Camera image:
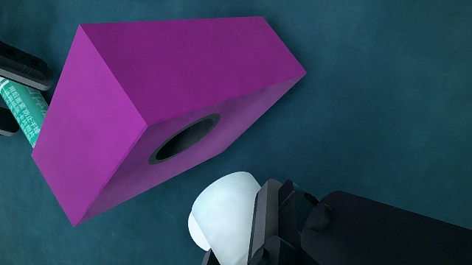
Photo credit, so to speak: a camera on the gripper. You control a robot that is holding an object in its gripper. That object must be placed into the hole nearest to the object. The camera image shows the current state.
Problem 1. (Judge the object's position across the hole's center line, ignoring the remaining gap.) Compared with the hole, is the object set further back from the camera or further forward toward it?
Further forward

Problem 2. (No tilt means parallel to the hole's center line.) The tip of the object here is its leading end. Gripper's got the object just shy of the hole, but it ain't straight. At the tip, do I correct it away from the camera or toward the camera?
Toward

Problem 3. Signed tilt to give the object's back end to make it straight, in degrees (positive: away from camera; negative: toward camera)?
+24°

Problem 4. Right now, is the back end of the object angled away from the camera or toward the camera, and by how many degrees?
Toward the camera, 24 degrees
